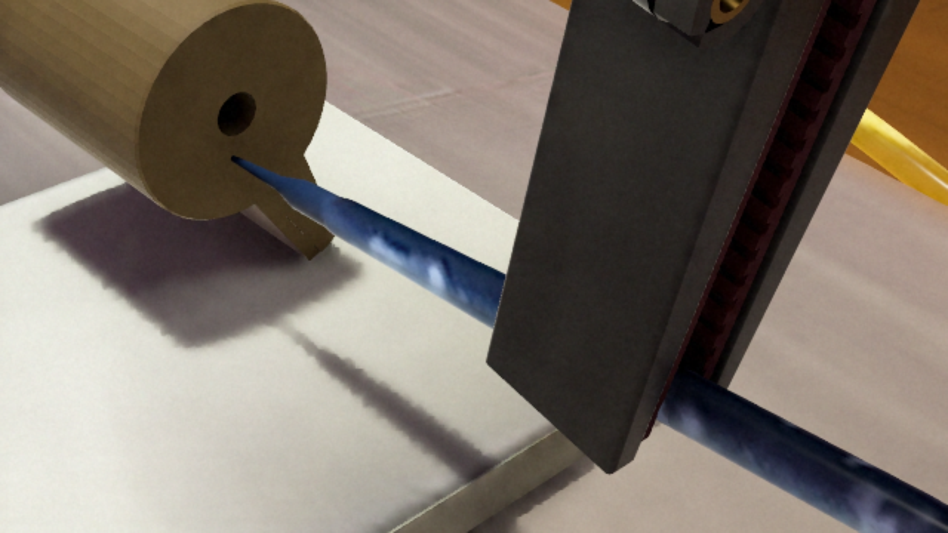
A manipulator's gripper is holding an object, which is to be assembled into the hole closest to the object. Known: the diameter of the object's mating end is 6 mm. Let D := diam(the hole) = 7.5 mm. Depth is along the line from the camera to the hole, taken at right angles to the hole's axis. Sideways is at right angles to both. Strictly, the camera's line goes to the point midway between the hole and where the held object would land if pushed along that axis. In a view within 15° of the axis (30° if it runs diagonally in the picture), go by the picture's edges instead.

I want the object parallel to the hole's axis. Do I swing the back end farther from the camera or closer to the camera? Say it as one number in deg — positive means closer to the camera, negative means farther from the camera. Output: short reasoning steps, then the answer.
If it were straight, the object would be seen about 46° from end-on
It's seen about 43° from end-on
Its back end leans 46 - 43 = 3° closer to the camera, so its leading end points farther from the camera
=> -3
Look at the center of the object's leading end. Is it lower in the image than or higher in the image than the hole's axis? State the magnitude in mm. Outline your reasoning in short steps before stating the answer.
Leading end at (233, 158), hole at (236, 114)
Gap along the axis ≈ 1.9 mm
Pushed straight in, it lands at (226, 153)
Its miss has a component of 38.9 px down in the image
Scale that way ≈ 6.3 px/mm
Offset = 38.9 / 6.3 = 6.2 mm
=> 6.2 mm lower
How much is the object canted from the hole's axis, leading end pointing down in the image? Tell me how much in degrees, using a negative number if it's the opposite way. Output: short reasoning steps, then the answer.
Leading end at (233, 158)
50 mm back along its center line: (451, 275)
If it were straight, that would be at (449, 303)
The difference has a component of 24.5 px up in the image
At about 7.14 px/mm, that's 24.5 / 7.14 = 3.4 mm
Its back end leans asin(3.4 / 50) = 4° that way, so its leading end points down in the image
=> 4
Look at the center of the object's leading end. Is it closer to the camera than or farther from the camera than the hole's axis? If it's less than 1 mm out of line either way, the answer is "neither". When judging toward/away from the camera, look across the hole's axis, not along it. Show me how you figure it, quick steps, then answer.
Leading end at (233, 158), hole at (236, 114)
Gap along the axis ≈ 1.9 mm
Pushed straight in, it lands at (226, 153)
Its miss has a component of 12.6 px farther from the camera
Scale that way ≈ 4.45 px/mm
Offset = 12.6 / 4.45 = 2.8 mm
=> Farther
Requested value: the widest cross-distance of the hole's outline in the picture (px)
48
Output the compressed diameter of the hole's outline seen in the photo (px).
34
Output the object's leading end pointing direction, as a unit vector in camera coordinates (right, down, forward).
[-0.70, -0.37, 0.61]
